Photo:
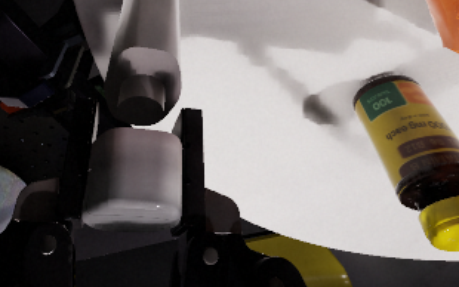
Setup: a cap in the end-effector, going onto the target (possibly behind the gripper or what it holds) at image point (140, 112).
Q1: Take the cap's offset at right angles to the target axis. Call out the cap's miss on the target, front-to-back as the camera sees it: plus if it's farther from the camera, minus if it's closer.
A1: -1.8 mm
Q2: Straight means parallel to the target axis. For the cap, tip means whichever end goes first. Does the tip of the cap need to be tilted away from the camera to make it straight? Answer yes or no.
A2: yes
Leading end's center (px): (135, 153)
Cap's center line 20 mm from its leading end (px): (130, 218)
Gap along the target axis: 1.90 cm
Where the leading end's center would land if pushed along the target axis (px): (139, 109)
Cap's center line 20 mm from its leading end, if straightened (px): (130, 212)
